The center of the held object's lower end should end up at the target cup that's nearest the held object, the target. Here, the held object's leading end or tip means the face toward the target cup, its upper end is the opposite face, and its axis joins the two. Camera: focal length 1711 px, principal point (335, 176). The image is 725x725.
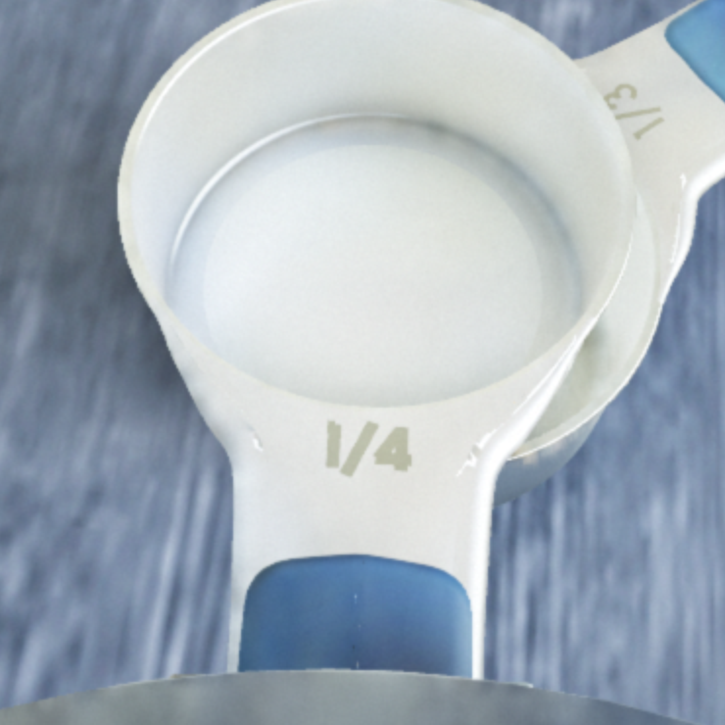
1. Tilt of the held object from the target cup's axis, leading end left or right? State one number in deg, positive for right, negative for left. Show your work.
Leading end at (372, 287)
20 mm back along its center line: (376, 205)
If it were straight, that would be at (372, 208)
The difference has a component of 3.0 px right
At about 8.39 px/mm, that's 3.0 / 8.39 = 0.4 mm
Its upper end leans asin(0.4 / 20) = 1° that way, so its leading end points left
=> -1
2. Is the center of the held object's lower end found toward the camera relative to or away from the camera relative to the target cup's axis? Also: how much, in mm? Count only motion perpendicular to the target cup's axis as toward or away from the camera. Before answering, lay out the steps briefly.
Leading end at (372, 287), target cup at (426, 247)
Gap along the axis ≈ 11.4 mm
Pushed straight in, it lands at (372, 327)
Its miss has a component of 81.9 px toward the camera
Scale that way ≈ 6.46 px/mm
Offset = 81.9 / 6.46 = 12.7 mm
=> 12.7 mm toward
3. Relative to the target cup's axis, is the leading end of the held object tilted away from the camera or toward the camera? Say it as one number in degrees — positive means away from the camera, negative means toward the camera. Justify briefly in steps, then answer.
If it were straight, the held object would be seen about 28° from end-on
It's seen about 29° from end-on
Its upper end leans 29 - 28 = 1° away from the camera, so its leading end points toward the camera
=> -1
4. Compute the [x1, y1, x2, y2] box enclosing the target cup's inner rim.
[202, 64, 655, 458]
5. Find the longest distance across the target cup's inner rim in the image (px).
453
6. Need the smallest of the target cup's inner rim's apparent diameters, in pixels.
393
